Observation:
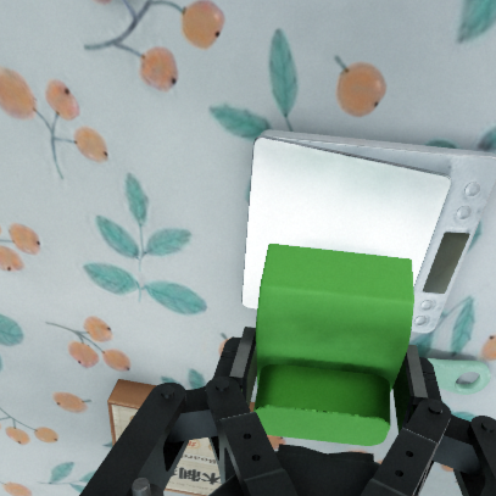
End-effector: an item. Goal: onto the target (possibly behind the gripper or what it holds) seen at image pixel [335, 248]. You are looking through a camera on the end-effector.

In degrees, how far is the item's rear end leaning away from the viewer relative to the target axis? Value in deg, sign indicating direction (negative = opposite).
12

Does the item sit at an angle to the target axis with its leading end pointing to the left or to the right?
right

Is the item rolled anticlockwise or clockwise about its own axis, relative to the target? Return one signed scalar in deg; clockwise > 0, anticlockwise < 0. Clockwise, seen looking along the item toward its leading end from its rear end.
-4

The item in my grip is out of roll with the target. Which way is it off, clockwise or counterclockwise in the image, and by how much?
Counterclockwise, by 4°.

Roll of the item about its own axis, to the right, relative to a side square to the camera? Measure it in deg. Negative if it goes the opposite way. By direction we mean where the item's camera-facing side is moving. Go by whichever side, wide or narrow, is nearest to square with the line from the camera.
3

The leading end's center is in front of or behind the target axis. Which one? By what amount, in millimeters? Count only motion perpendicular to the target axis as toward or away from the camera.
behind, 5 mm
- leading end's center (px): (332,299)
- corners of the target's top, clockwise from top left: (253,135), (457,172), (397,333), (239,308)
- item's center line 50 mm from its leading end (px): (325,388)
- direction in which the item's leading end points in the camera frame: [0.09, -0.79, 0.60]
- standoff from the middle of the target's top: 41 mm
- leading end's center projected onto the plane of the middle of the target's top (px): (334,255)
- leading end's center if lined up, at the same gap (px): (334,291)
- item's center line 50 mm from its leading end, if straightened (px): (329,372)
